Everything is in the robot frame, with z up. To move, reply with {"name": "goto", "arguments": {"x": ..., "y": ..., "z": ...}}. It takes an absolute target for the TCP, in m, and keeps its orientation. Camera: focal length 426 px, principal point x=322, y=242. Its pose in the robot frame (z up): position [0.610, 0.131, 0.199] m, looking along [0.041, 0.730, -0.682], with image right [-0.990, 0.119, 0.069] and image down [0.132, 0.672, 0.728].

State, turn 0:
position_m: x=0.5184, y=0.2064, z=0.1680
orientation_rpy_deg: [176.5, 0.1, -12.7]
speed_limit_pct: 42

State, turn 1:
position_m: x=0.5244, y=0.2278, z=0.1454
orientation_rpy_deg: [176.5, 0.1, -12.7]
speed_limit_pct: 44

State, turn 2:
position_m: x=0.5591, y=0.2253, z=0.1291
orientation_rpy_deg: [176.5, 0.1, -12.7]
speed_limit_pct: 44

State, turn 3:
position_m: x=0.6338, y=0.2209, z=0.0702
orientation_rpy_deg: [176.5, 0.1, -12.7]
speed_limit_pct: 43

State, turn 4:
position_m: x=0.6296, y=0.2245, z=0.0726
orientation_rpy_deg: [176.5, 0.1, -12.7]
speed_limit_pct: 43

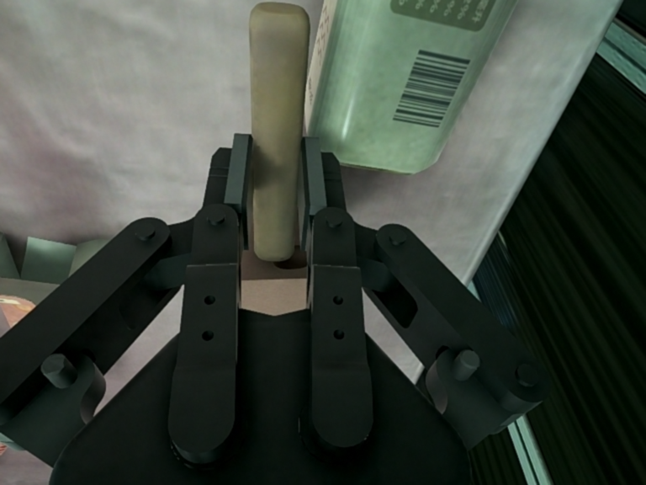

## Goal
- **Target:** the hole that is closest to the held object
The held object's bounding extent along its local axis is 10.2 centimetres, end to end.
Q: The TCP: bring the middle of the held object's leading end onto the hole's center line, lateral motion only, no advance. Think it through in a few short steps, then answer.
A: Now at x=0.6296, y=0.2245, z=0.0726
Move by x=-0.0084, y=0.0008, z=0.0031
x: 0.6296 - 0.0084 = 0.6212
y: 0.2245 + 0.0008 = 0.2253
z: 0.0726 + 0.0031 = 0.0757
So: {"name": "goto", "arguments": {"x": 0.6212, "y": 0.2253, "z": 0.0757}}

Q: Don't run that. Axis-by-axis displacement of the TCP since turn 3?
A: x=-0.0042, y=0.0036, z=0.0024

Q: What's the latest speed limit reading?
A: 43%
